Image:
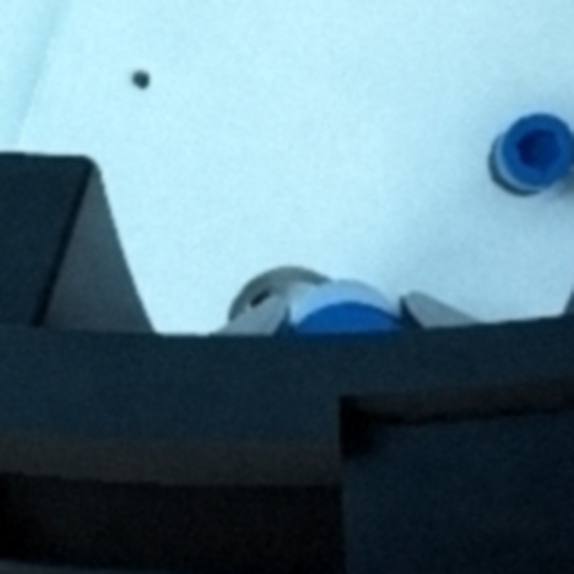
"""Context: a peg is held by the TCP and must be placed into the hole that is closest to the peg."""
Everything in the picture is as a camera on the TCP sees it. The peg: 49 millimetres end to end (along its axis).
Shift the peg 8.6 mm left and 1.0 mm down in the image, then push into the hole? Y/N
No. Swing the peg's tail end 4° up in the image, pivoting on its leading end. Then make that move, and push it straight in.
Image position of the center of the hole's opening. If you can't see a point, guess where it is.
[292, 328]
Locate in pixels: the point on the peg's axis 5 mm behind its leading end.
[345, 329]
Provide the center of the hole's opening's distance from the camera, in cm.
20.6 cm
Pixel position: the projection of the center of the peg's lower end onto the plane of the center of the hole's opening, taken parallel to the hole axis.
[345, 323]
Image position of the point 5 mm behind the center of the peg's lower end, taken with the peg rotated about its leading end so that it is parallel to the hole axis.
[345, 327]
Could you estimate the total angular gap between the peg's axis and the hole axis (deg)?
4°
